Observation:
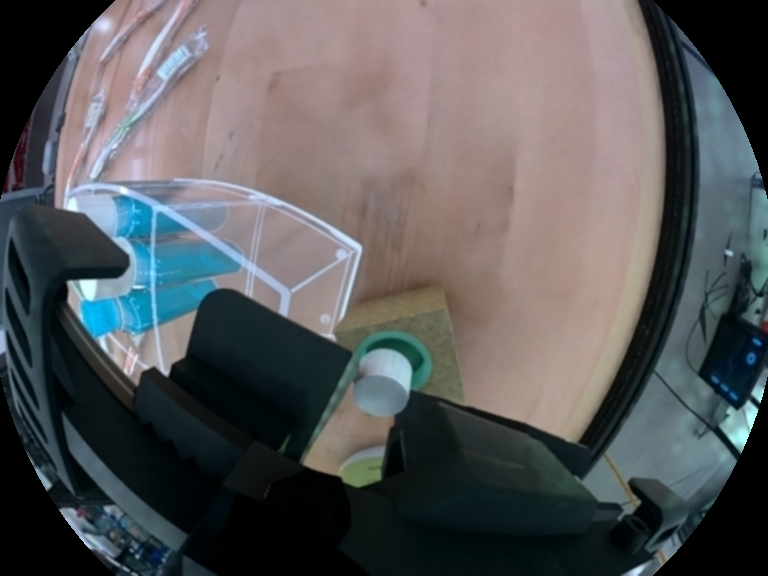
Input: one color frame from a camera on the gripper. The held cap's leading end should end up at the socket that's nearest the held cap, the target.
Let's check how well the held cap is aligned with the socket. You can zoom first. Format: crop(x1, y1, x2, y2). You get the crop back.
crop(280, 300, 440, 460)
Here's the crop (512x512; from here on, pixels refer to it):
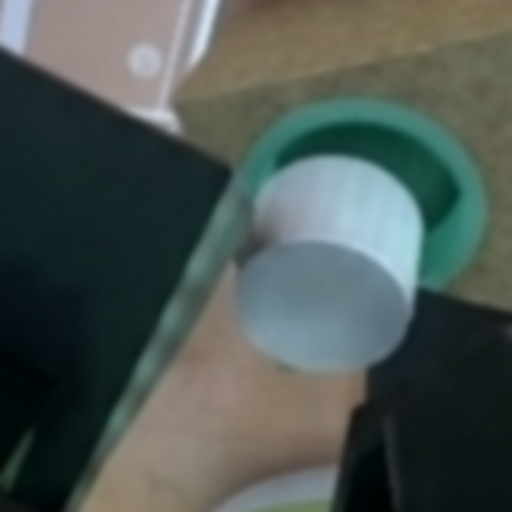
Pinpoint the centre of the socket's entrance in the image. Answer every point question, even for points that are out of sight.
(359, 211)
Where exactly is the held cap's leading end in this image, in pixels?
(337, 226)
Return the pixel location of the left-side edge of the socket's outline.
(259, 187)
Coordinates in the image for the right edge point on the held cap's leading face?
(419, 242)
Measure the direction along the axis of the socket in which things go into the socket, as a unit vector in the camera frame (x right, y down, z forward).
[0.14, -0.28, 0.95]
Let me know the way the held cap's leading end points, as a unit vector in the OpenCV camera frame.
[0.12, -0.31, 0.94]
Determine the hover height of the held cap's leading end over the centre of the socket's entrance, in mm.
2 mm
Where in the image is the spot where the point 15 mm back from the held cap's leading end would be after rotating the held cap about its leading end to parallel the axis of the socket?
(320, 292)
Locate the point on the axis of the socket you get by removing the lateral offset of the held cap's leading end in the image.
(358, 220)
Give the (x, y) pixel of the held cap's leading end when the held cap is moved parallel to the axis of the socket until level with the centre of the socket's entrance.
(339, 217)
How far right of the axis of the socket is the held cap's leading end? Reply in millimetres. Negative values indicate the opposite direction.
-3
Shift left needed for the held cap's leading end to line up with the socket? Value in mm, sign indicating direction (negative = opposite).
-3
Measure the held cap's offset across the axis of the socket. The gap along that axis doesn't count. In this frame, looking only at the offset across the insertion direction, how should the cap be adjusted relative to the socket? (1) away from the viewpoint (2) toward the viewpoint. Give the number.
2
